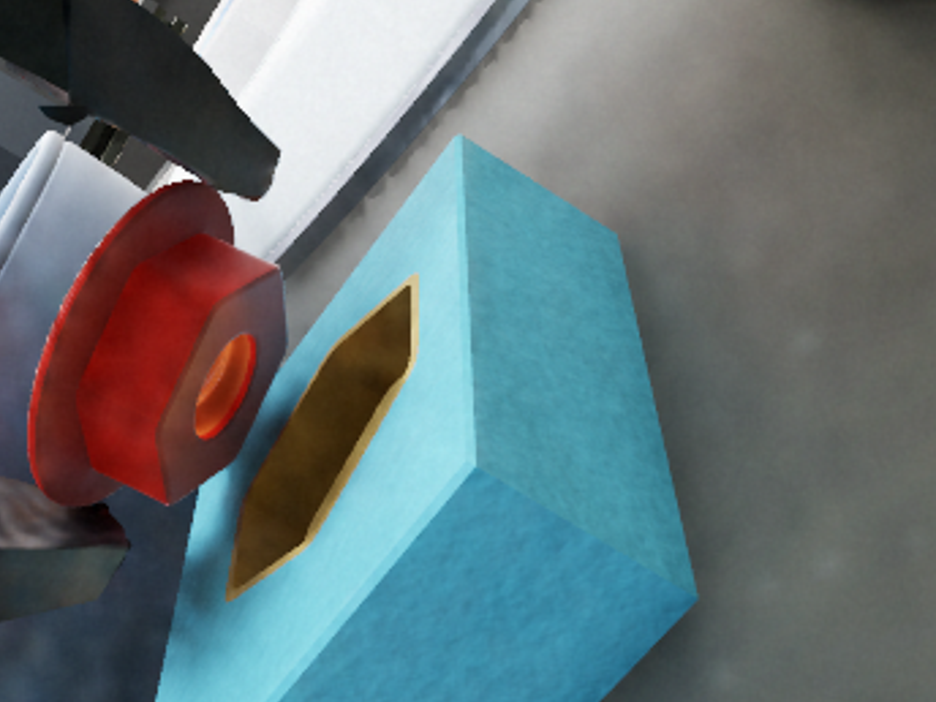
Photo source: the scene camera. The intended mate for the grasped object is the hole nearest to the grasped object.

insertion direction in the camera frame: [0.84, 0.50, 0.19]
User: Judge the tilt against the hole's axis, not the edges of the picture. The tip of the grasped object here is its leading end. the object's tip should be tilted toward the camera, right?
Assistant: no
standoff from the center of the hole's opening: 7.7 mm
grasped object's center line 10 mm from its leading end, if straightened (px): x=144, y=338
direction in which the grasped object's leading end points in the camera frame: [0.85, 0.38, -0.36]
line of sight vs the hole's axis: 76 deg
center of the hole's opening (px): x=321, y=436
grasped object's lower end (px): x=227, y=387
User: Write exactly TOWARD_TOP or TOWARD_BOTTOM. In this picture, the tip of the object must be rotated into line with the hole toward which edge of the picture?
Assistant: TOWARD_BOTTOM
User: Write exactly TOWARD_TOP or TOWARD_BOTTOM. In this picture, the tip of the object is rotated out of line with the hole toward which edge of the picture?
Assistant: TOWARD_TOP
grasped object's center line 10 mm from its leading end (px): x=146, y=349
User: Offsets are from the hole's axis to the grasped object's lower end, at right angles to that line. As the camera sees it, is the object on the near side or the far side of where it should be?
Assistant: the far side
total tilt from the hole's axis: 33 deg
